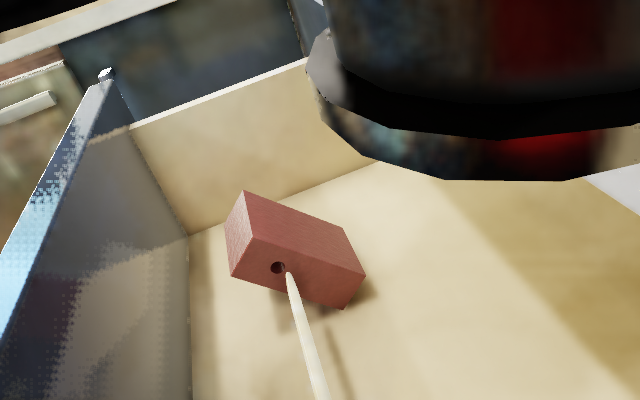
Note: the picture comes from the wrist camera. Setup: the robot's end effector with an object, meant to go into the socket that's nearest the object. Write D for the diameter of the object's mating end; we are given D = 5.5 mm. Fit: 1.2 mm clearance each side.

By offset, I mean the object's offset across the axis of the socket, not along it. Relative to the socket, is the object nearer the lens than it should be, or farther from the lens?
Farther

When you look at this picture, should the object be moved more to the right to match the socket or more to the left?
left

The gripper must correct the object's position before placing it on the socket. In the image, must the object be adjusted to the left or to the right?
To the left
